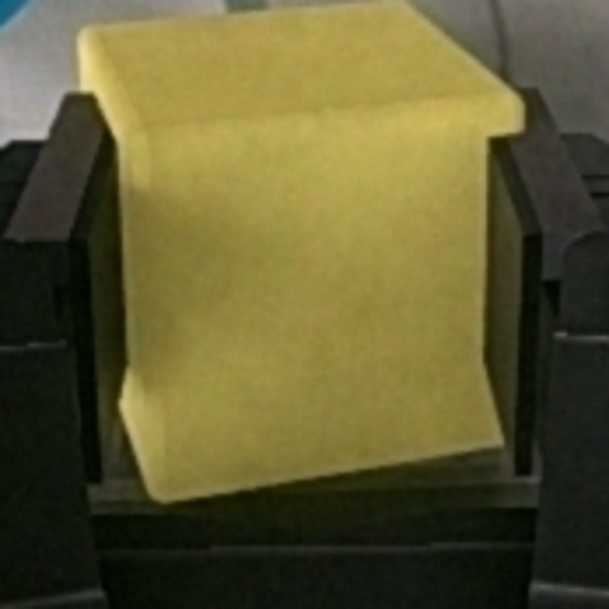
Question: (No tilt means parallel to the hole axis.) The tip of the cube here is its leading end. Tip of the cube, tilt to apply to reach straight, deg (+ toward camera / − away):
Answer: 2°

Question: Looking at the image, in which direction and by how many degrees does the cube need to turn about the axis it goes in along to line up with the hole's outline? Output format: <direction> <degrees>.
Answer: clockwise 12

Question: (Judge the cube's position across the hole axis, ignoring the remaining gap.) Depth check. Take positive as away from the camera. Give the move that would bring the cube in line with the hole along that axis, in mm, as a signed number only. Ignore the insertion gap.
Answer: +4.6

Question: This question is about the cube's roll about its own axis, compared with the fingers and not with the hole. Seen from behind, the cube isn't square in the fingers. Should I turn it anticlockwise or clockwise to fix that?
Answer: clockwise

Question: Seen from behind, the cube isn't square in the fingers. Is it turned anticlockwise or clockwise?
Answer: anticlockwise

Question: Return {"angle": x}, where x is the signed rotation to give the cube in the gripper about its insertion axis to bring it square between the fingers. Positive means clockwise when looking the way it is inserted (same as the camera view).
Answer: {"angle": 15}
